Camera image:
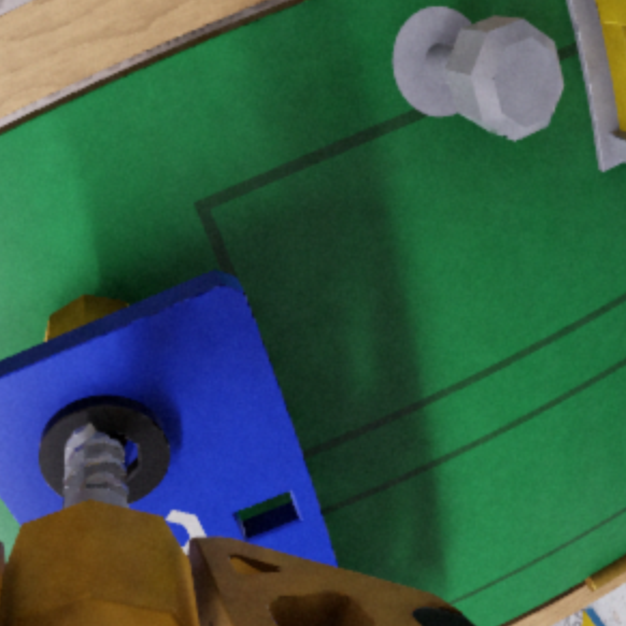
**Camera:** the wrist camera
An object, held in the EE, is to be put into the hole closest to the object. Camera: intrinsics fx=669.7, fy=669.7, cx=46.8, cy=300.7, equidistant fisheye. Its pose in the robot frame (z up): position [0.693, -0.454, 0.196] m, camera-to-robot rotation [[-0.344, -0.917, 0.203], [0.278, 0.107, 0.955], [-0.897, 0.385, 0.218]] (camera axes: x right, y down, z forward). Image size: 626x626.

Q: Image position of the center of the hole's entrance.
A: [104, 460]

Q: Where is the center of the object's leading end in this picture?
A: [94, 444]

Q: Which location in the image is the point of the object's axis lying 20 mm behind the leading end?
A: [95, 524]

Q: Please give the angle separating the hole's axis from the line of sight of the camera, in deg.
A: 38.4

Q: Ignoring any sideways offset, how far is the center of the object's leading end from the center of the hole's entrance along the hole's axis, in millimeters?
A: 2.6 mm

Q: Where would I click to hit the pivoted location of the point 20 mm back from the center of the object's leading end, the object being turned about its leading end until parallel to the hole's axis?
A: [97, 523]

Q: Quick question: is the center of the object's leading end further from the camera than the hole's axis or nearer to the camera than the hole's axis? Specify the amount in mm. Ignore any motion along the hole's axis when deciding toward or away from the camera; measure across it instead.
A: 5.9 mm nearer

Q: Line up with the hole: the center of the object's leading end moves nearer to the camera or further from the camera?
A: Further

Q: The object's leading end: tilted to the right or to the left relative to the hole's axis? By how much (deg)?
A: 0.6° right

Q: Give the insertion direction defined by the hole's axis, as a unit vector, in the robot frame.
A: [0.55, 0.83, 0.00]

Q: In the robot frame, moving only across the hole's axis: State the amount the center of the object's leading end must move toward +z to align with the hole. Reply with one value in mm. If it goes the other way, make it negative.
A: 0.7

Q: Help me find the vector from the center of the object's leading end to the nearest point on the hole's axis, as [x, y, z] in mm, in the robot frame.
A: [-5.0, 3.3, 0.7]

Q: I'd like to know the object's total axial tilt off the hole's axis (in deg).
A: 0.6
